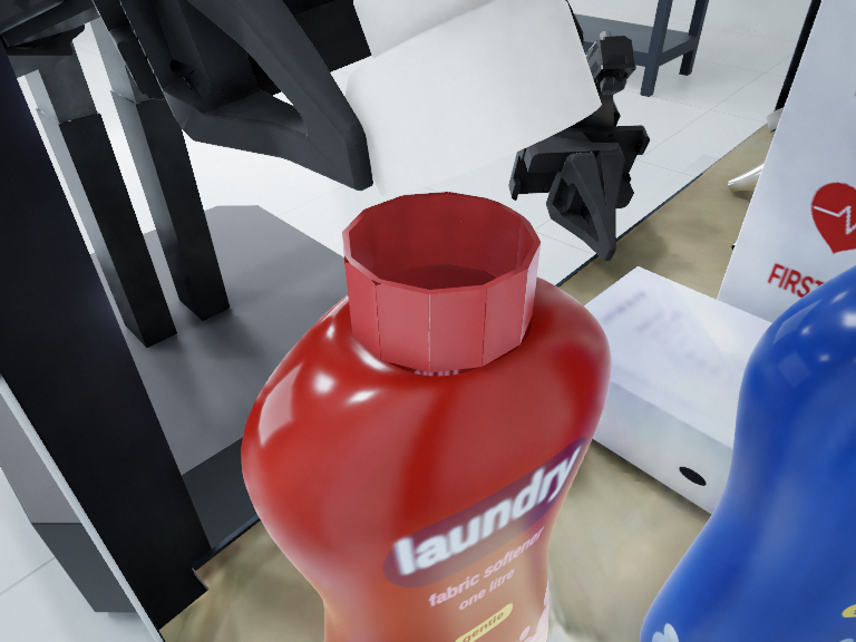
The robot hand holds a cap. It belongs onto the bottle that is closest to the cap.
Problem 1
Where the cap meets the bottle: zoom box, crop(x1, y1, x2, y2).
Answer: crop(150, 0, 650, 500)
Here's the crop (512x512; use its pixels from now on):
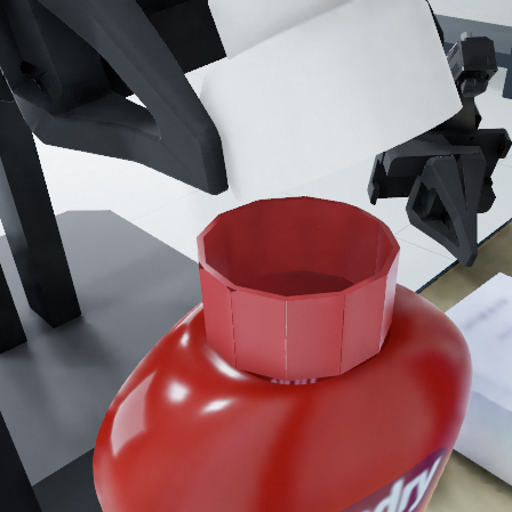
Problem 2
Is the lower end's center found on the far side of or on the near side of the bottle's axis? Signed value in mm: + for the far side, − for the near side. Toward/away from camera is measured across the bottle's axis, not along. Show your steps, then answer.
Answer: Lower end at (343, 153), bottle at (296, 241)
Gap along the axis ≈ 16.2 mm
Pushed straight on, it lands at (339, 227)
Its miss has a component of 14.3 px to the far side
Scale that way ≈ 2.47 px/mm
Offset = 14.3 / 2.47 = 5.8 mm
Final answer: +5.8
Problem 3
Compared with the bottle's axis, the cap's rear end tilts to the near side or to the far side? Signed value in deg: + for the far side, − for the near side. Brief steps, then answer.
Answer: If it were straight, the cap would be seen about 67° from end-on
It's seen about 85° from end-on
Its rear end leans 85 - 67 = 18° to the far side, so its lower end points to the near side
Final answer: +18
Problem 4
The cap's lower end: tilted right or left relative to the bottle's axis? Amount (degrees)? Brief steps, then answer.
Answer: Lower end at (343, 153)
20 mm back along its center line: (304, 48)
If it were straight, that would be at (348, 42)
The difference has a component of 43.3 px left
At about 5.67 px/mm, that's 43.3 / 5.67 = 7.6 mm
Its rear end leans asin(7.6 / 20) = 22° that way, so its lower end points right
Final answer: right, 22 deg
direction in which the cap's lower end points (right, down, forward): [0.38, 0.87, 0.31]
